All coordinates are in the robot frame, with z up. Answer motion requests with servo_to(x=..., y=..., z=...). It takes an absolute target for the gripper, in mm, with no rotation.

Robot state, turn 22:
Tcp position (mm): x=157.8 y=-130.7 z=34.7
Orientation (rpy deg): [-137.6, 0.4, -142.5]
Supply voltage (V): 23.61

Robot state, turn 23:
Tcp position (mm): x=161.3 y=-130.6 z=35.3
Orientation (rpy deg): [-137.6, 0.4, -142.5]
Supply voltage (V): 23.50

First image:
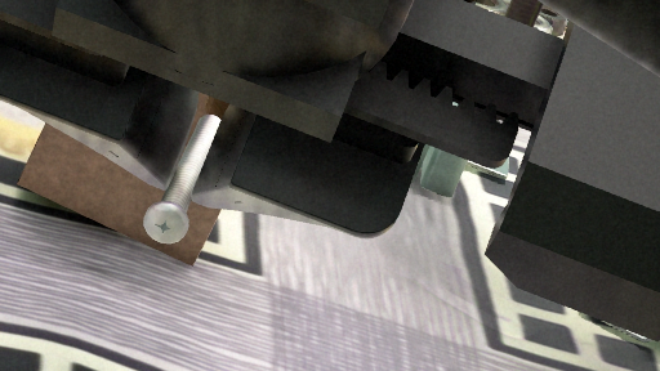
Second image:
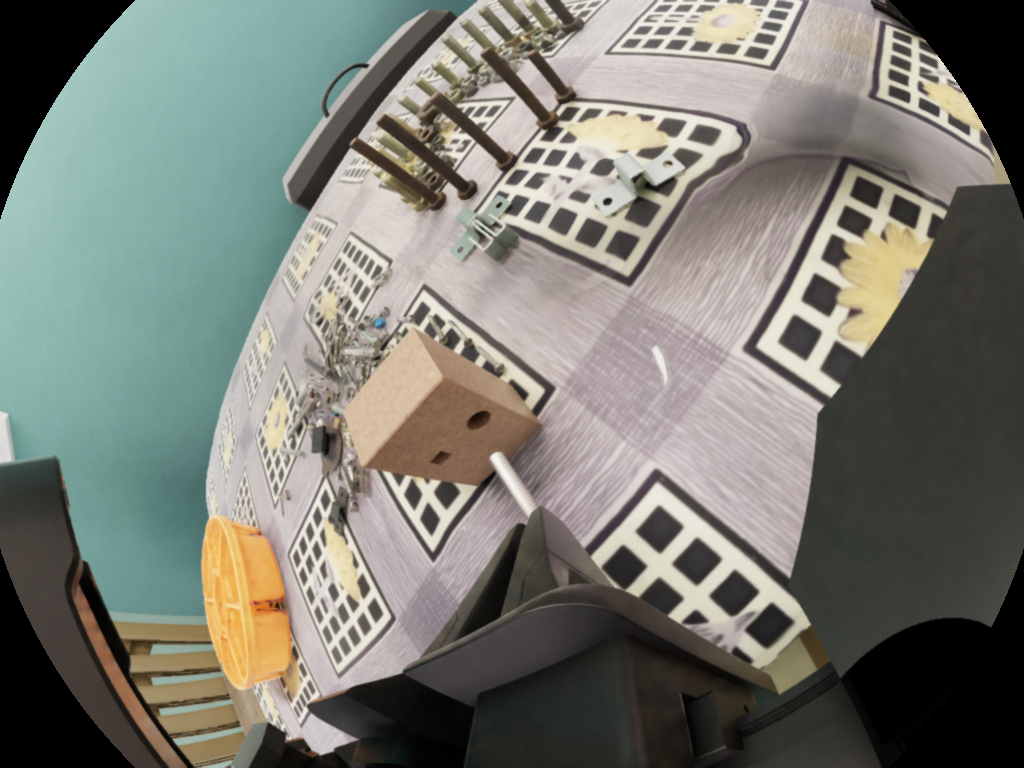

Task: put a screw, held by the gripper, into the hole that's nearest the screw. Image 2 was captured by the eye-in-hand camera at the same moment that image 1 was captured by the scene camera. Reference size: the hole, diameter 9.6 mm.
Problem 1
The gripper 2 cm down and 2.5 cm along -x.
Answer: servo_to(x=136.3, y=-130.6, z=15.3)
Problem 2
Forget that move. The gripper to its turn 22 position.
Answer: servo_to(x=157.8, y=-130.7, z=34.7)
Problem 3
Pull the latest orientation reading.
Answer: [-137.6, 0.4, -142.5]
